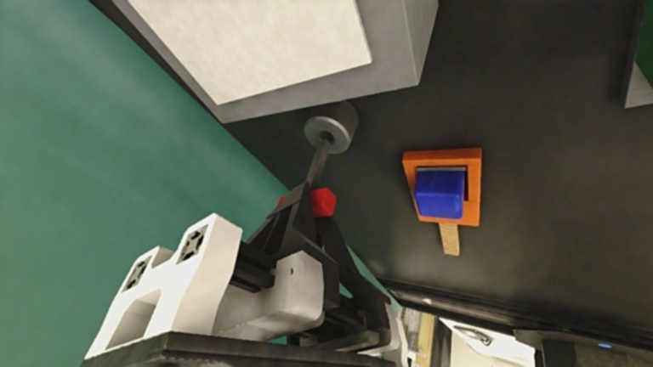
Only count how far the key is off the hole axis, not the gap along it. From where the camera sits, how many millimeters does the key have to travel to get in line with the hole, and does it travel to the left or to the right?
2 mm, to the left

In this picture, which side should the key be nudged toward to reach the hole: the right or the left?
It should be nudged toward the left.

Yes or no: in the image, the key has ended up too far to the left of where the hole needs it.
No

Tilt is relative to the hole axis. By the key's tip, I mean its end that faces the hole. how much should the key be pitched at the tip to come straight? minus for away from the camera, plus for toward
+4.9°

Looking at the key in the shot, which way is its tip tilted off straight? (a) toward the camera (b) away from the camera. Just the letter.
b

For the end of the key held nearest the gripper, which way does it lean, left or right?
right

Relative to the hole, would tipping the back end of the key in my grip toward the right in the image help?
No
